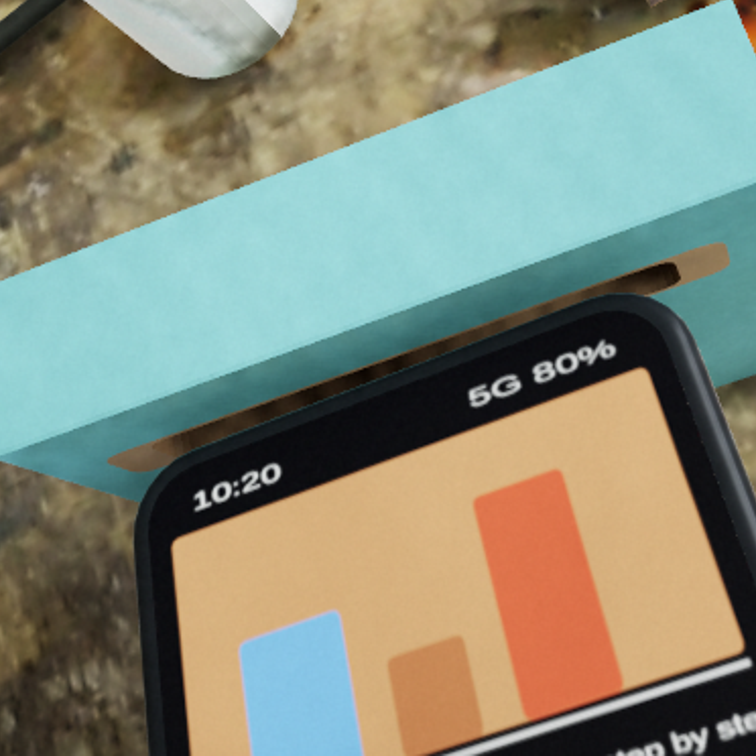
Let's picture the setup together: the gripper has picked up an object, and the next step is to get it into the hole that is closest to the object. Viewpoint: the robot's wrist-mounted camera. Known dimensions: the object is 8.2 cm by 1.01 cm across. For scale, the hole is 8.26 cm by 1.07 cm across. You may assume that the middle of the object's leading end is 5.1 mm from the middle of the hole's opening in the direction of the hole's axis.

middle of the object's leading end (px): [395, 385]
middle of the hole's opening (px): [410, 365]
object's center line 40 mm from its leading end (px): [456, 663]
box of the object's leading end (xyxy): [163, 285, 636, 476]
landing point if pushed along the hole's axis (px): [387, 352]

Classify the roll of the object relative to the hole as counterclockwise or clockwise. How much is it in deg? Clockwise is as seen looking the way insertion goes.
counterclockwise, 1°

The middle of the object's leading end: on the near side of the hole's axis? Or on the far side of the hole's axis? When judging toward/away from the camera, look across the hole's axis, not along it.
near side

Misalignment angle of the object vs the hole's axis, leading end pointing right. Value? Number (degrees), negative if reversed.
+2

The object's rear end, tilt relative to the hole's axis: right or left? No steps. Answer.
left

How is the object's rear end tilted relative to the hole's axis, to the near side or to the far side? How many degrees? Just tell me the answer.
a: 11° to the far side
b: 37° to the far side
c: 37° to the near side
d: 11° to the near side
d
